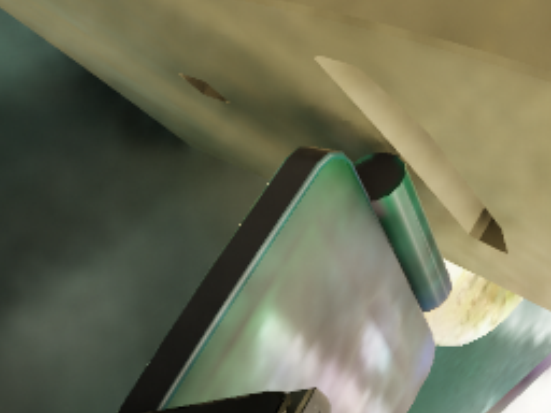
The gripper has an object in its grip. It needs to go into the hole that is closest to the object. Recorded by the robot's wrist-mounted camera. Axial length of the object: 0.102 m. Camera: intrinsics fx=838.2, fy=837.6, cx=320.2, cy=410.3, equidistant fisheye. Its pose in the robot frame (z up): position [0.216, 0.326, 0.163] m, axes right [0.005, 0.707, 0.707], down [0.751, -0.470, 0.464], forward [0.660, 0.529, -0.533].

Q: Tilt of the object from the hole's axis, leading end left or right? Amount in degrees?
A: 0°

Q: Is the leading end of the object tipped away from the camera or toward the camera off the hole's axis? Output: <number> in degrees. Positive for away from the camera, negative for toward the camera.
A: 18

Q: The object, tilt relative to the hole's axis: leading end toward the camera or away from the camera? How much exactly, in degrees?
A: away, 18°

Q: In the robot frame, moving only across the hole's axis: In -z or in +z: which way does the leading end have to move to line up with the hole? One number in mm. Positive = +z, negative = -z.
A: 7

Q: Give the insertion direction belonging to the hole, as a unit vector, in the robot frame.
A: [-0.69, 0.73, 0.00]

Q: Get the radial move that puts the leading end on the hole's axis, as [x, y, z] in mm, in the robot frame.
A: [-7.9, -7.4, 6.7]

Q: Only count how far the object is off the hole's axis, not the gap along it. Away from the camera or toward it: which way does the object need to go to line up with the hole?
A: toward
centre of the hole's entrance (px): [436, 172]
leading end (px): [415, 214]
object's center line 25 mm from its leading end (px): [331, 356]
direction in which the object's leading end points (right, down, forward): [0.49, -0.84, 0.25]
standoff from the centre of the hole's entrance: 4 mm
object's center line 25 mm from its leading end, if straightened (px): [326, 363]
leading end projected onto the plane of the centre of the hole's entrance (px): [428, 192]
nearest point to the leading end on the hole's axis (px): [422, 196]
